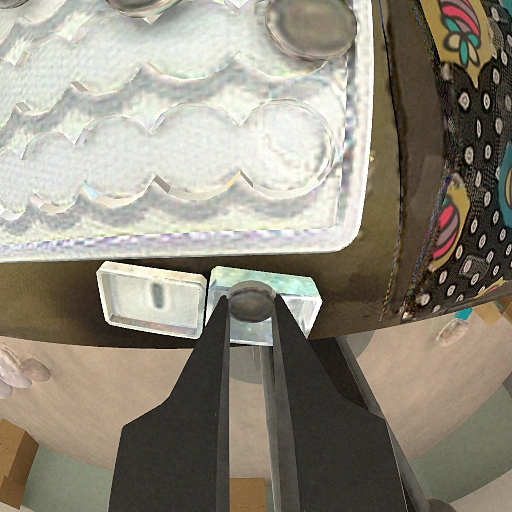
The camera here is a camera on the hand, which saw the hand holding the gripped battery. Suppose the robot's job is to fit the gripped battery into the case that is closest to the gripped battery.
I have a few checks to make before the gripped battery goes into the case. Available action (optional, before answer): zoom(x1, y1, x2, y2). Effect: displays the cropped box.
zoom(130, 190, 360, 420)
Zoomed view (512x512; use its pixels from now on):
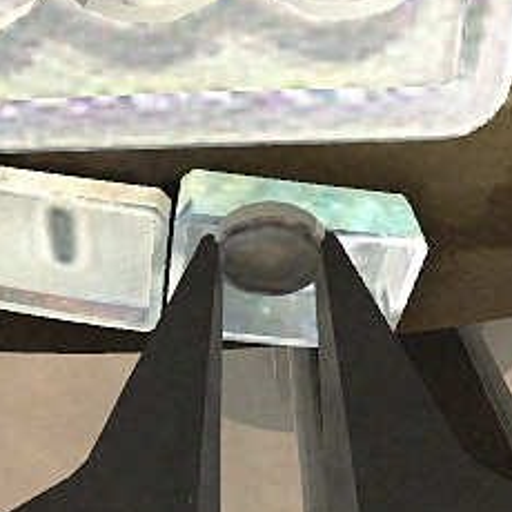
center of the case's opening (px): (292, 290)
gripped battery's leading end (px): (269, 238)
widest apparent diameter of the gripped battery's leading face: 114 px
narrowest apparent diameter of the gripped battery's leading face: 80 px
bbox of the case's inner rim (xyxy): [176, 221, 417, 343]
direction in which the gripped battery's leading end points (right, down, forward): [-0.03, -0.59, 0.81]
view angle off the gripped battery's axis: 45.0 degrees
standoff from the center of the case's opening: 1 mm
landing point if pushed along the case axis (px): (268, 231)

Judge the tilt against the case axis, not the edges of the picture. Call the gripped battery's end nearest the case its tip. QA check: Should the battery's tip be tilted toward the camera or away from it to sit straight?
The tip should be tilted 7.6° away from the camera.

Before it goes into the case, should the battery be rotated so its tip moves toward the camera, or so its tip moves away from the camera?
It should be rotated so its tip moves away from the camera.

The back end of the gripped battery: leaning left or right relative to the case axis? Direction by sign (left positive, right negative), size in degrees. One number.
2.1

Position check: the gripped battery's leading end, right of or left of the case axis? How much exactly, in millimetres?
left, 2 mm

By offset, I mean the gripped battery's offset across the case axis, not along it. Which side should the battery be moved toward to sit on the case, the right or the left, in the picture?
right

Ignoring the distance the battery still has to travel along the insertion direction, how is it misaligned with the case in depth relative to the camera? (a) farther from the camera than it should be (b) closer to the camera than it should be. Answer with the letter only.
b

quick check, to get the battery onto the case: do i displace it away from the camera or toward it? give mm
away from the camera, 8 mm
